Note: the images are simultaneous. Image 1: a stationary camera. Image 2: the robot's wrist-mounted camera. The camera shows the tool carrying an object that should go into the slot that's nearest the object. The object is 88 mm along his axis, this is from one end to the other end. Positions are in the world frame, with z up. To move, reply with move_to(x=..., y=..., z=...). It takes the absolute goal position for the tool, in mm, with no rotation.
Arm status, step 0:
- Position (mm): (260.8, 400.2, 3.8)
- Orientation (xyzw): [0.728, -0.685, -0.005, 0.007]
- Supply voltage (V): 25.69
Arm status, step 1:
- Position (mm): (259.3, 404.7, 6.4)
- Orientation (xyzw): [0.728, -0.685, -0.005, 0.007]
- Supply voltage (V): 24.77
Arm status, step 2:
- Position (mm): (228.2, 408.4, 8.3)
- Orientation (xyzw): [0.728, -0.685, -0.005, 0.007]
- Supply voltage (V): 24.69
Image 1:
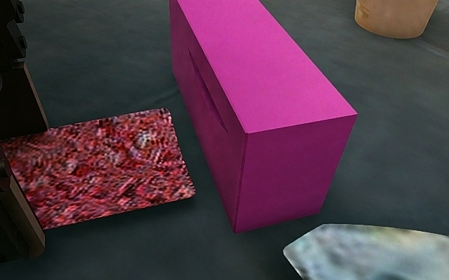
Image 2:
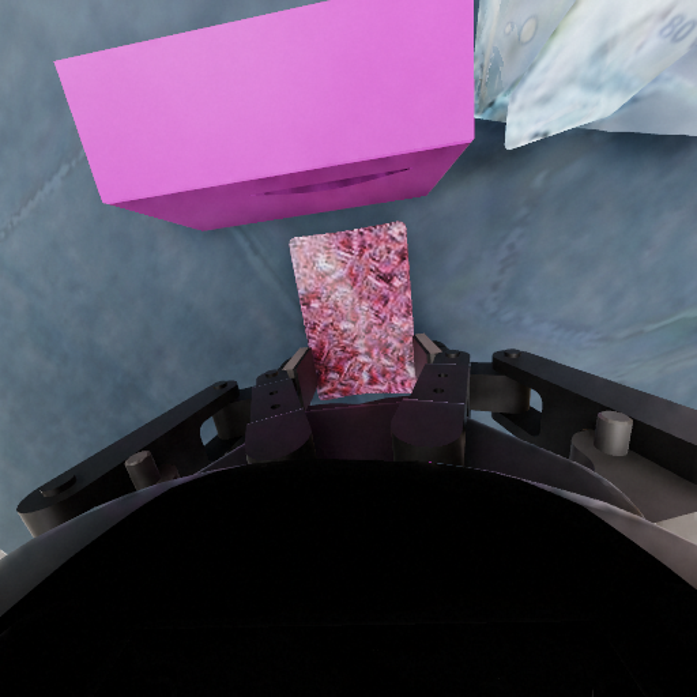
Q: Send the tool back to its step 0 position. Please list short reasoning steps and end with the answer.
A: Now at (228.2, 408.4, 8.3)
Move by (32.6, -8.2, -4.5)
x: 228.2 + 32.6 = 260.8
y: 408.4 - 8.2 = 400.2
z: 8.3 - 4.5 = 3.8
=> move_to(x=260.8, y=400.2, z=3.8)
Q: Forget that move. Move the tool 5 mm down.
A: move_to(x=228.2, y=408.4, z=3.3)
